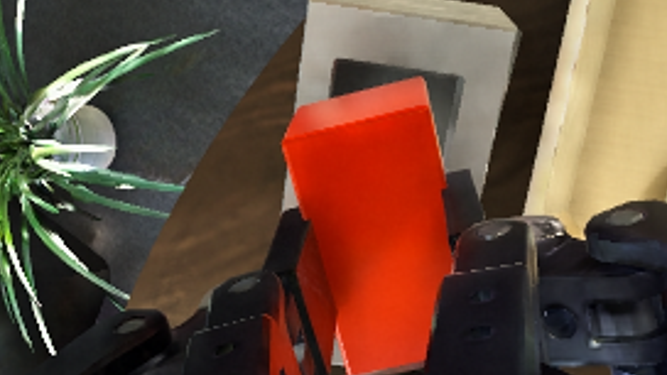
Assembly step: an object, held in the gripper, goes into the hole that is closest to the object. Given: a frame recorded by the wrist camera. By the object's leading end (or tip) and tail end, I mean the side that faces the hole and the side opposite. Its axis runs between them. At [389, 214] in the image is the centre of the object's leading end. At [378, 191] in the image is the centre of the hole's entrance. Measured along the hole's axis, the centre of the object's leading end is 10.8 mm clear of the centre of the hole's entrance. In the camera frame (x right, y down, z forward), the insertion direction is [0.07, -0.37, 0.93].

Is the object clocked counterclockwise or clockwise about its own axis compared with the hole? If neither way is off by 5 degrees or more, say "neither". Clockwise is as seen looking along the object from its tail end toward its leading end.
counterclockwise

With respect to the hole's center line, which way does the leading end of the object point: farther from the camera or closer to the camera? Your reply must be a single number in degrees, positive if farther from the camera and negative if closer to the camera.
0

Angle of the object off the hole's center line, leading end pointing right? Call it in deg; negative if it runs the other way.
0

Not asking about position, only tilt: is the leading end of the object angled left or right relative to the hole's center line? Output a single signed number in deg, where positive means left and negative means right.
0
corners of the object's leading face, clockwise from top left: [295, 105], [423, 74], [477, 315], [359, 338]
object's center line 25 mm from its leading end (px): [387, 256]
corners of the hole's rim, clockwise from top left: [333, 56], [466, 76], [418, 312], [300, 293]
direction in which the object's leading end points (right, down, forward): [0.08, -0.36, 0.93]
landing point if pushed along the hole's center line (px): [390, 199]
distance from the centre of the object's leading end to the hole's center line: 4 mm
